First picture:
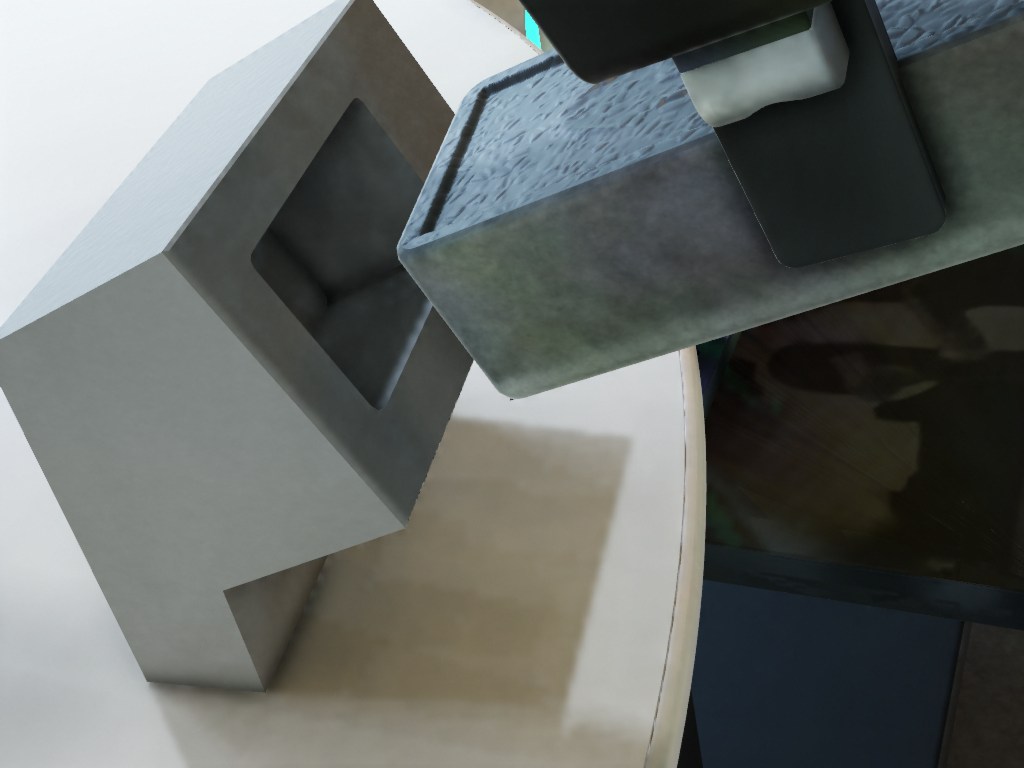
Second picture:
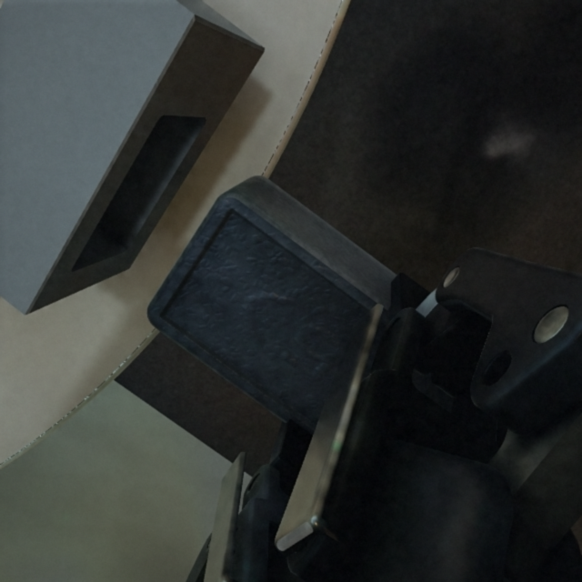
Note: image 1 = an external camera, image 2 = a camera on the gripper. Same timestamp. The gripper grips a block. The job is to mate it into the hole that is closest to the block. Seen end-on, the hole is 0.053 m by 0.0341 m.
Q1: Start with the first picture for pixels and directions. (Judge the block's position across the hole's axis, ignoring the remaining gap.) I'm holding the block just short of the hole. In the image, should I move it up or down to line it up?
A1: up
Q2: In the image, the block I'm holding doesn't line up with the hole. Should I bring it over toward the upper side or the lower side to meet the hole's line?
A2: upper
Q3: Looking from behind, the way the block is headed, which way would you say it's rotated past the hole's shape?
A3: Counterclockwise.
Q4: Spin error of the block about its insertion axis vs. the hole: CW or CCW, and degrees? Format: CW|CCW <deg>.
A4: CCW 3
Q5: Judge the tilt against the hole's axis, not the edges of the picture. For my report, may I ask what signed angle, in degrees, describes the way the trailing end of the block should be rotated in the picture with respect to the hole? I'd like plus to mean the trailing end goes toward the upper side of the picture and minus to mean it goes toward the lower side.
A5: +4°
